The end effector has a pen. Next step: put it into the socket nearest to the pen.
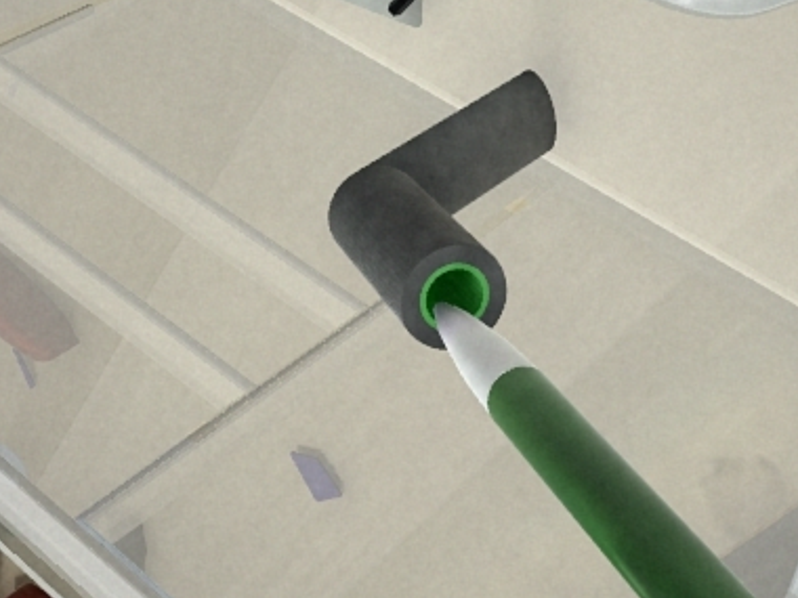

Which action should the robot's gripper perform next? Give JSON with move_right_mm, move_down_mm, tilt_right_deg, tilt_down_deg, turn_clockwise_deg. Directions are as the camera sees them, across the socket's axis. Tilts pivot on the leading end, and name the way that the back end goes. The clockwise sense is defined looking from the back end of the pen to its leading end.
{"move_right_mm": 3.5, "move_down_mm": 0.2, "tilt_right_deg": 0, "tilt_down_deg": 0, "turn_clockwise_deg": 0}
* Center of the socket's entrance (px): [454, 297]
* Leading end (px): [437, 305]
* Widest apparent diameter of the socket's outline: 61 px
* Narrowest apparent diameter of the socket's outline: 53 px
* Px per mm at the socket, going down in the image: 6.4
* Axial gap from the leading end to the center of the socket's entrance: 2.6 mm
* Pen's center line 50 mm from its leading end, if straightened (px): [578, 463]
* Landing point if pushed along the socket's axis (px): [432, 299]
